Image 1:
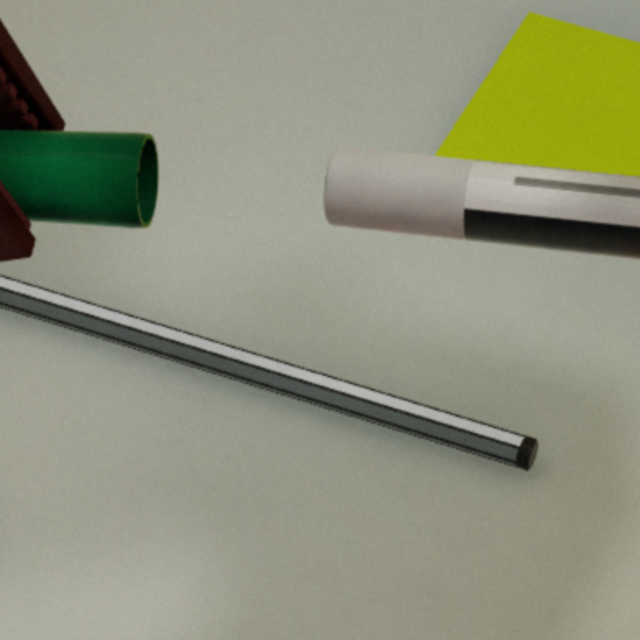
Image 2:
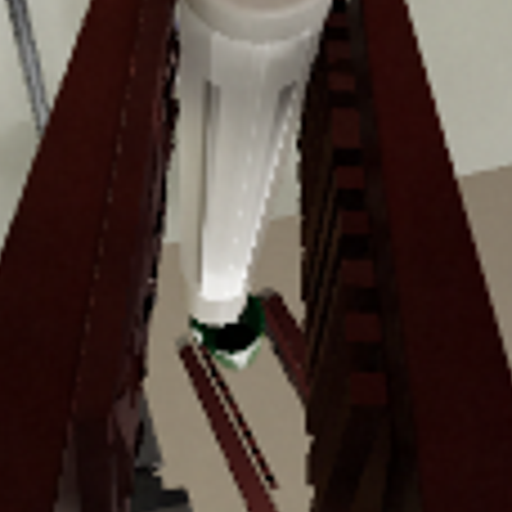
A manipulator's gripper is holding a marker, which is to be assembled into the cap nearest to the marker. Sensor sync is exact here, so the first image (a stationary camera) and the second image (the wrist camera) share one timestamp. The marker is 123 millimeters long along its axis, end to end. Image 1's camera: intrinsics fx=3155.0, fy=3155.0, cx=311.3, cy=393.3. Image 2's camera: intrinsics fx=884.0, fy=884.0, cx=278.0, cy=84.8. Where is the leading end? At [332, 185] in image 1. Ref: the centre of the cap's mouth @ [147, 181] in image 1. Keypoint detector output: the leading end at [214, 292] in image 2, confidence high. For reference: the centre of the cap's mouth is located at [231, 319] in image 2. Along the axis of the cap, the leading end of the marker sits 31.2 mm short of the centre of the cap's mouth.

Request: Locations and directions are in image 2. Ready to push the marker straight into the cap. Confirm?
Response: Not yet. Swing the marker's back end 4.5° left, pivoting on its leading end. Shift the marker 2 mm right. Then guide it straight in.
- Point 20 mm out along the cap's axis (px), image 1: [264, 186]
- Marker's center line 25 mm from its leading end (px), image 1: [478, 201]
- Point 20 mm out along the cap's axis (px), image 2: [228, 304]
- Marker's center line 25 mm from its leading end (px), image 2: [218, 261]
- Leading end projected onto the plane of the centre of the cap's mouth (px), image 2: [221, 318]
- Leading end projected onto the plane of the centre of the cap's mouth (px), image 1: [151, 177]
